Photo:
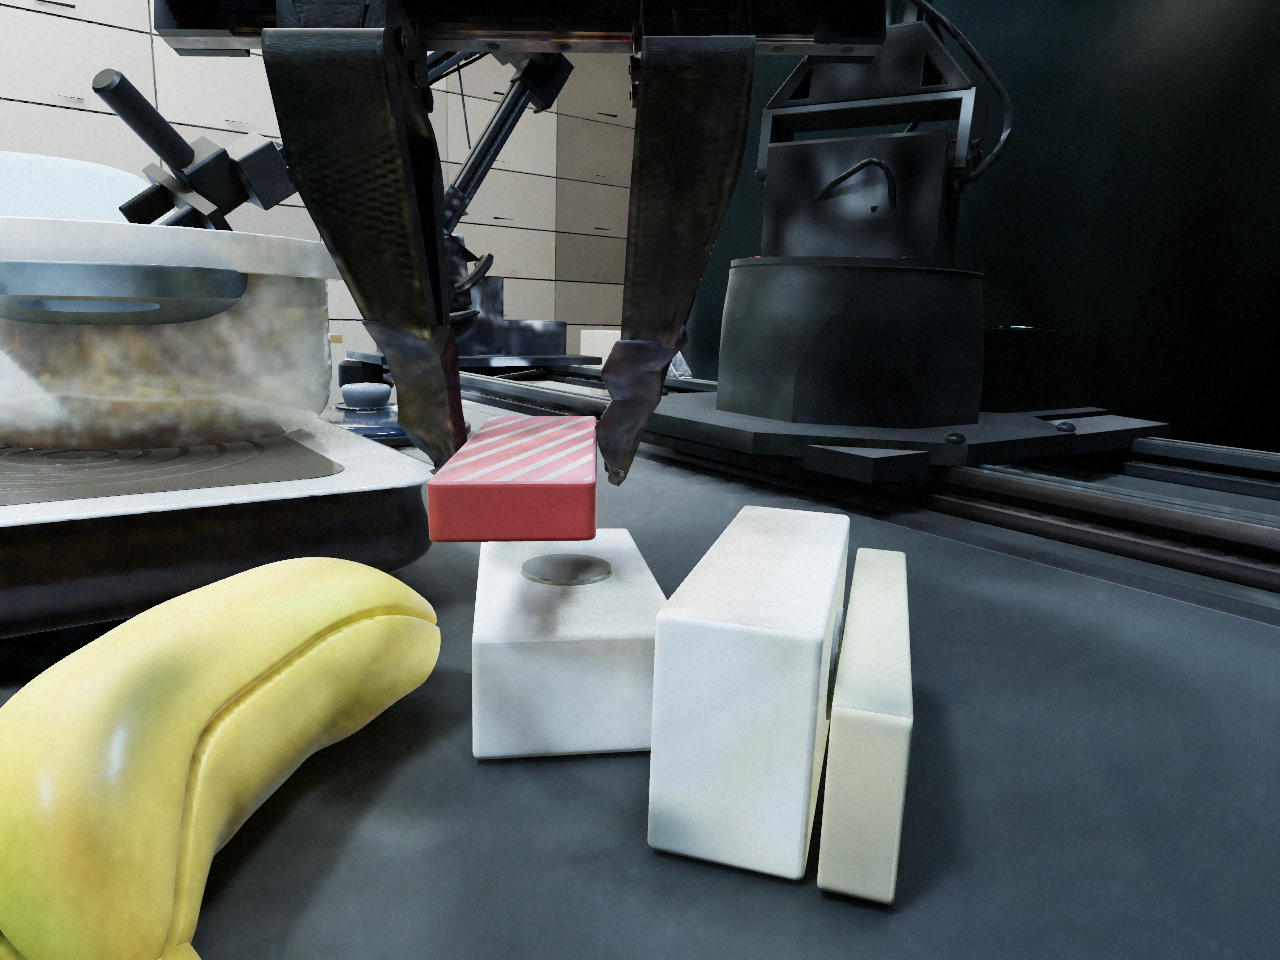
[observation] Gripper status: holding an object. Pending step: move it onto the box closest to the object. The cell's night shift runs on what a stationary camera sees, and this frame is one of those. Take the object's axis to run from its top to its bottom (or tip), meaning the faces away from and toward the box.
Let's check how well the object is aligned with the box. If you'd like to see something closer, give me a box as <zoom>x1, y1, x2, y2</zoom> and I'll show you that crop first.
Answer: <zoom>390, 360, 660, 630</zoom>
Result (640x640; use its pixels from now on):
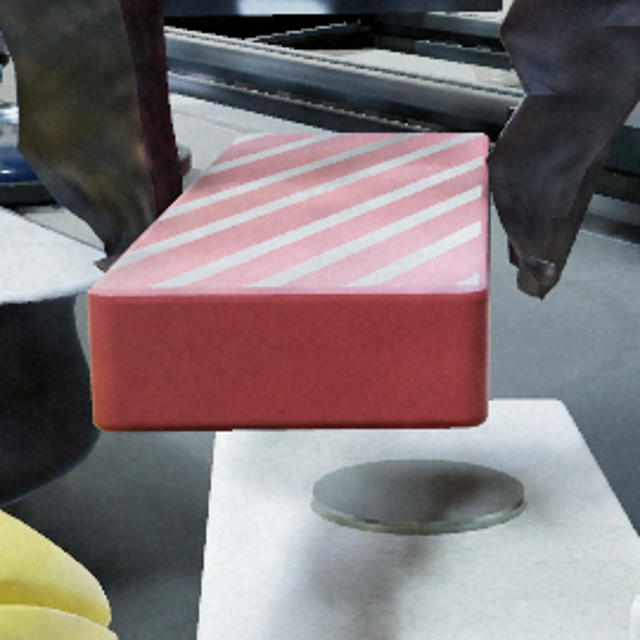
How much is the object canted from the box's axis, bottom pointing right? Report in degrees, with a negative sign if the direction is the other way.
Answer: 1.7
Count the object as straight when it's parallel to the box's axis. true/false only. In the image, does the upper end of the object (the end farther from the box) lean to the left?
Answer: true
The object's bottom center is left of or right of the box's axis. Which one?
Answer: Left
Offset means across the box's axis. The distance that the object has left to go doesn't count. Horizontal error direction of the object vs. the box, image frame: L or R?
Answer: L
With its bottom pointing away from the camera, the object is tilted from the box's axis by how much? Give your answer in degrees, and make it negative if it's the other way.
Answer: 0.2
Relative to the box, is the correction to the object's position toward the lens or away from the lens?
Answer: Away from the lens
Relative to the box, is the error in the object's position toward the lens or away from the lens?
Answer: Toward the lens
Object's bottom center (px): (336, 305)
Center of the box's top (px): (420, 489)
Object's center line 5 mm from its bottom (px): (334, 244)
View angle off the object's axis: 77.7 degrees
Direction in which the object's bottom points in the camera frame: [0.00, 0.98, 0.20]
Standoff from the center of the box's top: 18 mm
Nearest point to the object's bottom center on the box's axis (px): (423, 289)
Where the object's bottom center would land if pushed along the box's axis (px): (334, 513)
